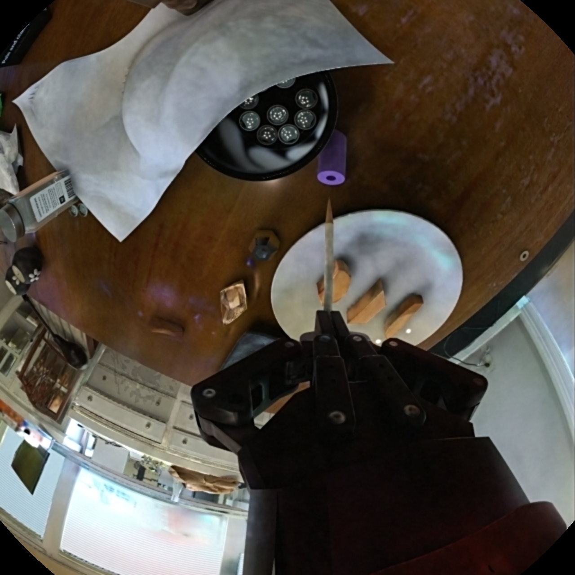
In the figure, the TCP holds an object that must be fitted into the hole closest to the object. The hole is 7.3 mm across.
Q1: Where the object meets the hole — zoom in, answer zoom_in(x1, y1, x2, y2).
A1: zoom_in(280, 140, 380, 240)
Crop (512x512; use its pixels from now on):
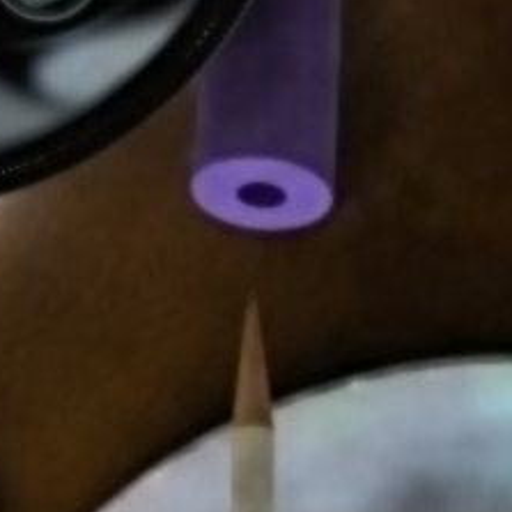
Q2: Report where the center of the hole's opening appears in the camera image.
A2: (261, 195)
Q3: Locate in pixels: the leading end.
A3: (251, 290)
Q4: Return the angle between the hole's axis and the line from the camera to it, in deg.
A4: 59
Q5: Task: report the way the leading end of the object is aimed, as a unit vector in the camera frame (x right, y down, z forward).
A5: [0.04, -1.00, 0.05]
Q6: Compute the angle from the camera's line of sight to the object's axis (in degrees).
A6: 67
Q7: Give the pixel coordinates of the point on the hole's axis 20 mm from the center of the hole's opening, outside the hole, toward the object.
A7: (252, 317)
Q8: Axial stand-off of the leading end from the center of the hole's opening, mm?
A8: 16.4 mm
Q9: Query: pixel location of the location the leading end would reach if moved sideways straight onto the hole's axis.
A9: (254, 294)
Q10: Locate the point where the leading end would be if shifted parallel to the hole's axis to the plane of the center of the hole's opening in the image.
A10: (259, 190)
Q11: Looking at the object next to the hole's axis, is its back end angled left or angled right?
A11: right
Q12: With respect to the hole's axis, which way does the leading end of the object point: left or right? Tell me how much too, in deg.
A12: 5° left
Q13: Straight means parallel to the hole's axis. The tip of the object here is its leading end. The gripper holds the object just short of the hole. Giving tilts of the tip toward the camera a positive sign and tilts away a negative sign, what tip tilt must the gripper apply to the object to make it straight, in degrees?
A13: -3°
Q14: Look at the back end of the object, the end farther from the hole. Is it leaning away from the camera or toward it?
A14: Away
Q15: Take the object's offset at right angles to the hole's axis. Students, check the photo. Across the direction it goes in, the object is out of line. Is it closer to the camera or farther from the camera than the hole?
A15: Closer
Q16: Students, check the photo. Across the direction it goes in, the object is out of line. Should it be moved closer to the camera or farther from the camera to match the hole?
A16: Farther
